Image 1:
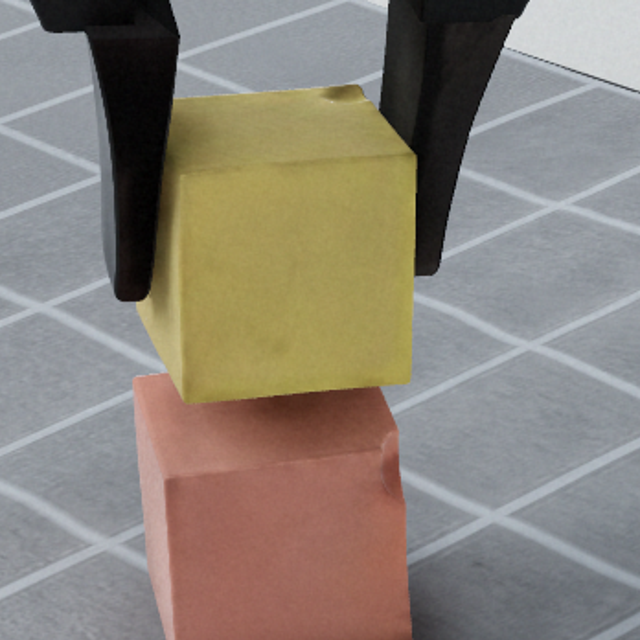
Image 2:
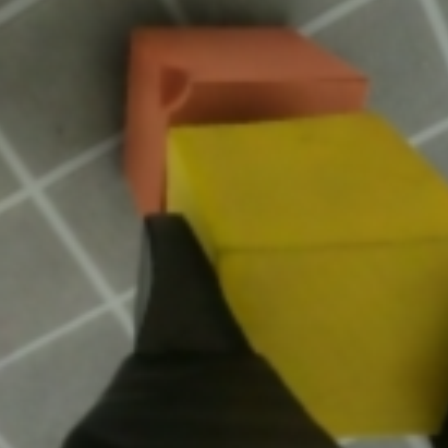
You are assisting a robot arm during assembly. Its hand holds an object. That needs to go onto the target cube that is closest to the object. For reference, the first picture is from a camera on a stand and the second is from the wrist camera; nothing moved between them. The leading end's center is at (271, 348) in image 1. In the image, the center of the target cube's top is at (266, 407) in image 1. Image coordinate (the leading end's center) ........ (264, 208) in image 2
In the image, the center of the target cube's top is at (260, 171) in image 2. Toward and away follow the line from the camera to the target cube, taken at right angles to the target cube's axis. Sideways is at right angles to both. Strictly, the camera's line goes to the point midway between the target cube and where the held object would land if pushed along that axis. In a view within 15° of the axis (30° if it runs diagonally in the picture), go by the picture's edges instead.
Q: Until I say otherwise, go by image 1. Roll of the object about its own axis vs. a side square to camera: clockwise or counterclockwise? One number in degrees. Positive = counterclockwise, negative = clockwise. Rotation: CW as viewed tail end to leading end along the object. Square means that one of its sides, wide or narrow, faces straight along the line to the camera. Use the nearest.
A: 14
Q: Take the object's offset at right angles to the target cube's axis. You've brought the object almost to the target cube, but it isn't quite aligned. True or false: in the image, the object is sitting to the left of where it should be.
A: False
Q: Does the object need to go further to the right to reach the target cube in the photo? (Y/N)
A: N
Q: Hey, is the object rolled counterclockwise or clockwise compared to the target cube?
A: counterclockwise
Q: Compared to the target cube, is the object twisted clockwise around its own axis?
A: no
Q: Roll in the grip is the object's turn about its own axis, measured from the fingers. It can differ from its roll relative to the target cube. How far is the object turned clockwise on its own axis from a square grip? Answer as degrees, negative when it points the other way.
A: -6
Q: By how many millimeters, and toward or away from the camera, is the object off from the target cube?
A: 3 mm away from the camera.
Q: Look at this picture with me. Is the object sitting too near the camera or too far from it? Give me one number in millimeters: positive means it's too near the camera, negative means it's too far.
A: -3 mm
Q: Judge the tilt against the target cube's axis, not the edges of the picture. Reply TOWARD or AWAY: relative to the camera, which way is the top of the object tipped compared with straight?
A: AWAY
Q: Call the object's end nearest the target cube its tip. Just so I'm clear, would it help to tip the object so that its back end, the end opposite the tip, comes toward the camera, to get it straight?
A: Yes
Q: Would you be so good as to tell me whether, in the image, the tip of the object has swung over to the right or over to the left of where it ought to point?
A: It has swung 5° over to the left.
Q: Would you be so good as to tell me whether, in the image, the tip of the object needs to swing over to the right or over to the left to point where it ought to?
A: It needs to swing 5° over to the right.
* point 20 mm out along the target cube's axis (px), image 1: (258, 284)
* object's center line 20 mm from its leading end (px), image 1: (274, 221)
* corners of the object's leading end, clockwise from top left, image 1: (133, 310), (352, 294), (415, 387), (183, 406)
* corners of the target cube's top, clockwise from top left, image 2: (169, 82), (373, 77), (341, 250), (156, 256)
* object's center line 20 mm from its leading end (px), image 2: (301, 279)
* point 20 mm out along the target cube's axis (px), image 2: (306, 229)
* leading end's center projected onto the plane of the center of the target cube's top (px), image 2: (248, 187)
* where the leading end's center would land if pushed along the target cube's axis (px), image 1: (274, 396)
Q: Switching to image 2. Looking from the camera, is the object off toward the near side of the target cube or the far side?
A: Far side
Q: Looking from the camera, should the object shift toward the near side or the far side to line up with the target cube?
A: Near side
